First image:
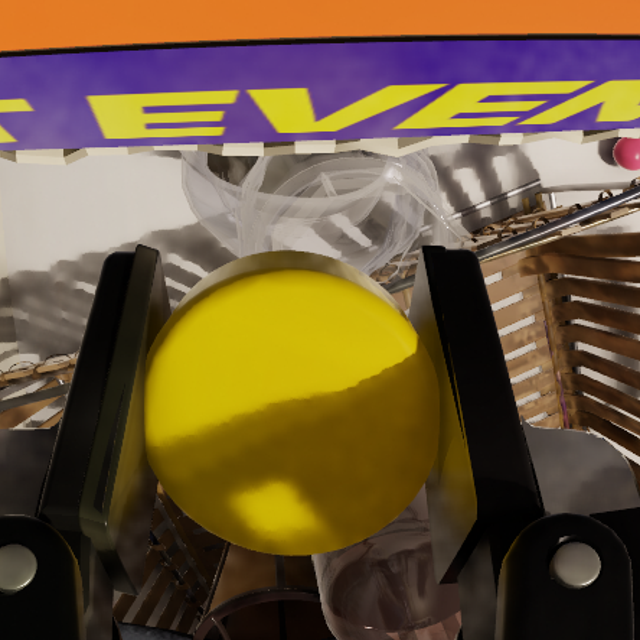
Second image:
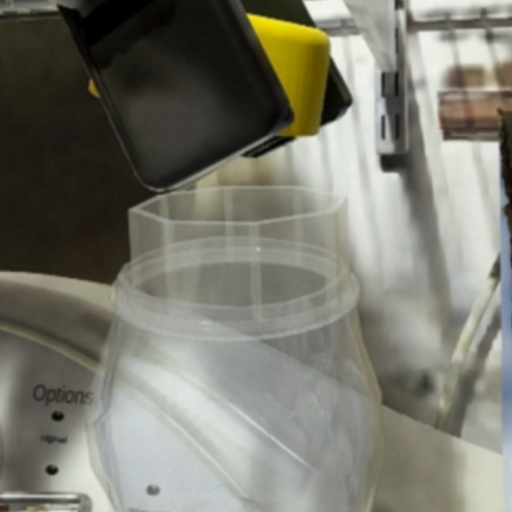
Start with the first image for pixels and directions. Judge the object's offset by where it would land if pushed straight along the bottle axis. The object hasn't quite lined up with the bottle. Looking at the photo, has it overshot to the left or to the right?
It has overshot to the left.
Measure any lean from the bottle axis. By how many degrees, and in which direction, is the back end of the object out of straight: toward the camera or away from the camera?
13°, toward the camera
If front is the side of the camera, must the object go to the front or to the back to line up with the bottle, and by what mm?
To the front, 5.9 mm.
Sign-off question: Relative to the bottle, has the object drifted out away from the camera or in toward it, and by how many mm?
Out away from the camera, 5.9 mm
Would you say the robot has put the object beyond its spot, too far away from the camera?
Yes
